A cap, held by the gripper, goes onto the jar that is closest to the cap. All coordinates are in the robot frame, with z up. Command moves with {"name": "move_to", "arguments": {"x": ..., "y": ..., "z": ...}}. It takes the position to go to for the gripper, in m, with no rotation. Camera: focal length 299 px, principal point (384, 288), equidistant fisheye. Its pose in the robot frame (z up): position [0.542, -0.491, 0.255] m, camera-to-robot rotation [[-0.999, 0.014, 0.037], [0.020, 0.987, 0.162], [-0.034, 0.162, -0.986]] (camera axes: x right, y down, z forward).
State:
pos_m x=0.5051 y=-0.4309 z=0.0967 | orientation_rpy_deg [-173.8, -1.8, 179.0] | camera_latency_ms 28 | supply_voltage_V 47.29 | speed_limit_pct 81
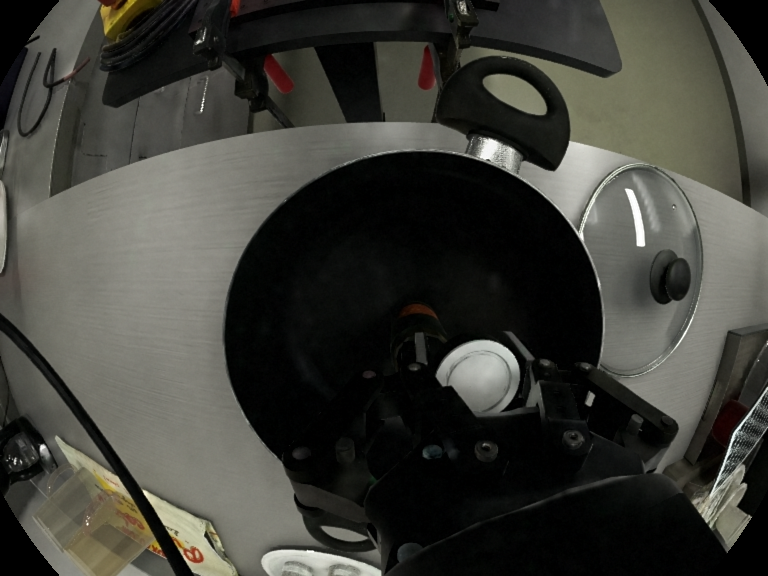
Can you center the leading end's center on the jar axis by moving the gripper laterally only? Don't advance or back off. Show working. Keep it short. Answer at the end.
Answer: Now at x=0.5051 y=-0.4309 z=0.0967
Move by x=0.0196 y=0.0092 z=0.0000
x: 0.5051 + 0.0196 = 0.5247
y: -0.4309 + 0.0092 = -0.4217
z: 0.0967 + 0.0000 = 0.0967
Answer: {"name": "move_to", "arguments": {"x": 0.5247, "y": -0.4217, "z": 0.0967}}
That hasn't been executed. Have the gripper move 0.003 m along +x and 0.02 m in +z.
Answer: {"name": "move_to", "arguments": {"x": 0.5081, "y": -0.4309, "z": 0.1167}}
